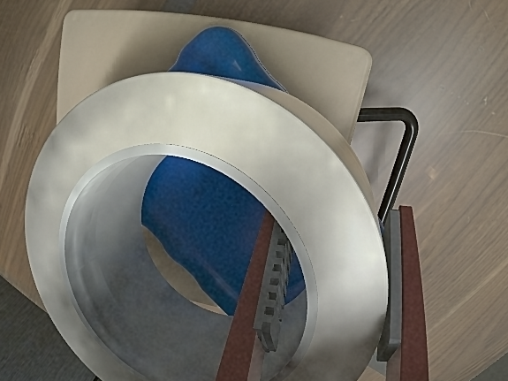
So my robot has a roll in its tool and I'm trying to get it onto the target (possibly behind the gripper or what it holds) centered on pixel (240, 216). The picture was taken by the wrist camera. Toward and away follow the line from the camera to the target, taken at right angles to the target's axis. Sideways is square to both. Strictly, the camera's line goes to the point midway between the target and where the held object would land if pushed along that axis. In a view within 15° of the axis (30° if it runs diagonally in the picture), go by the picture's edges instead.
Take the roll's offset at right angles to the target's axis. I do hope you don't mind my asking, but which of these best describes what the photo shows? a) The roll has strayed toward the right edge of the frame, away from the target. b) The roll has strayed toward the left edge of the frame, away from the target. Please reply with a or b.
b

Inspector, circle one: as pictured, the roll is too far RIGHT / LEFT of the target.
Left

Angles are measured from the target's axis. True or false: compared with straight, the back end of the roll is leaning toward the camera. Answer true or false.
true

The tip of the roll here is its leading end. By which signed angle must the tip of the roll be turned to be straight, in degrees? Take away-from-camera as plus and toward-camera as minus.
-3°

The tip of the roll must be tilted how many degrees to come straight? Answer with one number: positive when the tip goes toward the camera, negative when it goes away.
+3°

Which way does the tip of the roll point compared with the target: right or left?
Right

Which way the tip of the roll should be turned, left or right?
It should be turned to the left.

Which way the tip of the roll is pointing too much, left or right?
It points too much to the right.

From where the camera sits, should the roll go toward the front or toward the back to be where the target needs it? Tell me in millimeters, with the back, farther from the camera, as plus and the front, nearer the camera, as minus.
-5 mm
